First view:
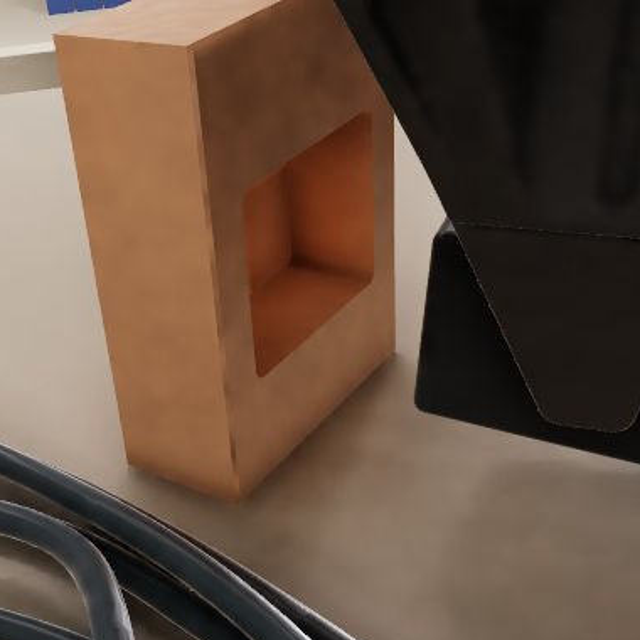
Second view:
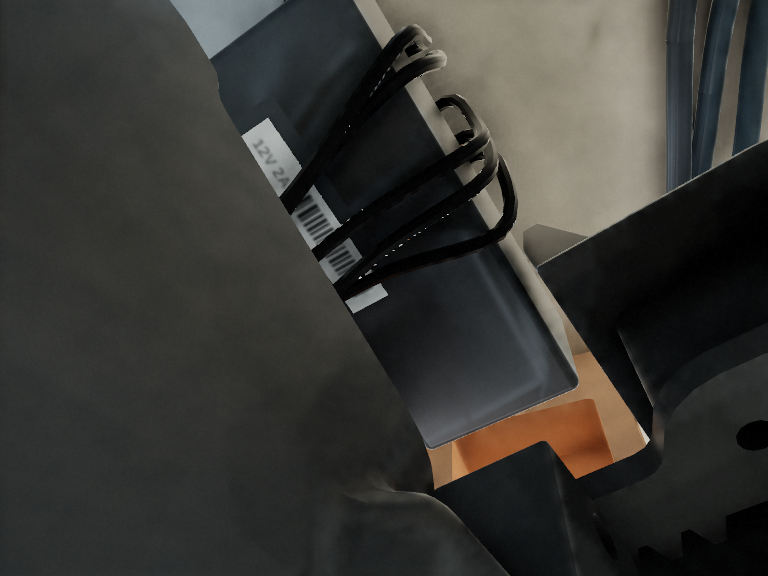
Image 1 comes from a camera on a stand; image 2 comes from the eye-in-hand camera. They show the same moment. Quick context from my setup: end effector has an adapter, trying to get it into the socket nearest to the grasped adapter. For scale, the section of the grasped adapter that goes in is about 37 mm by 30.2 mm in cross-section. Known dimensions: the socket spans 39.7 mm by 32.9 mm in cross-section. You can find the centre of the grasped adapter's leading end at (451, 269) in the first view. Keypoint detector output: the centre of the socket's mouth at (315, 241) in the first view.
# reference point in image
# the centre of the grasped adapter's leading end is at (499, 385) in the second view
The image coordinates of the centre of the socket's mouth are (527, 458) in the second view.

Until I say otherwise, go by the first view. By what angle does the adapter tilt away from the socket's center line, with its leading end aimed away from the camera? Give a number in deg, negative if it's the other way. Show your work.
If it were straight, the adapter would be seen about 68° from end-on
It's seen about 81° from end-on
Its rear end leans 81 - 68 = 13° away from the camera, so its leading end points toward the camera
Answer: -13
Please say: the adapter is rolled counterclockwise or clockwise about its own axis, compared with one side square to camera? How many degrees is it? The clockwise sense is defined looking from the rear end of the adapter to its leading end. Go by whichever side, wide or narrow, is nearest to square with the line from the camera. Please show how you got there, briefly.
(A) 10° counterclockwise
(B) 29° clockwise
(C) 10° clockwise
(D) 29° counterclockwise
Across its leading end, its midline runs from (440, 351) to (463, 179)
Square to the camera, that would run from (430, 365) to (474, 171)
So it's rolled about 29° counterclockwise
Answer: D
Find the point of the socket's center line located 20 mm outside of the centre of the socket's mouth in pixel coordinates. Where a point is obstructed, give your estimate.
(426, 263)
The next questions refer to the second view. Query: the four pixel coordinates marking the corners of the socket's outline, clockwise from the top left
(451, 431), (593, 396), (624, 493), (453, 528)
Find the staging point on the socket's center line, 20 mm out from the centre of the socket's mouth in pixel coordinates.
(504, 399)
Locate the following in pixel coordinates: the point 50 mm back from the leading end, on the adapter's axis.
(385, 207)
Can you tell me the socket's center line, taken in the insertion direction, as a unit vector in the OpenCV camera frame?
[0.38, 0.82, 0.43]
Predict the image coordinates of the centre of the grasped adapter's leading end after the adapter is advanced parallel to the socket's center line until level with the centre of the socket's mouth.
(528, 458)
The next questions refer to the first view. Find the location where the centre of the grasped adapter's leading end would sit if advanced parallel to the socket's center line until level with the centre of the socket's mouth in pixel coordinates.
(314, 242)
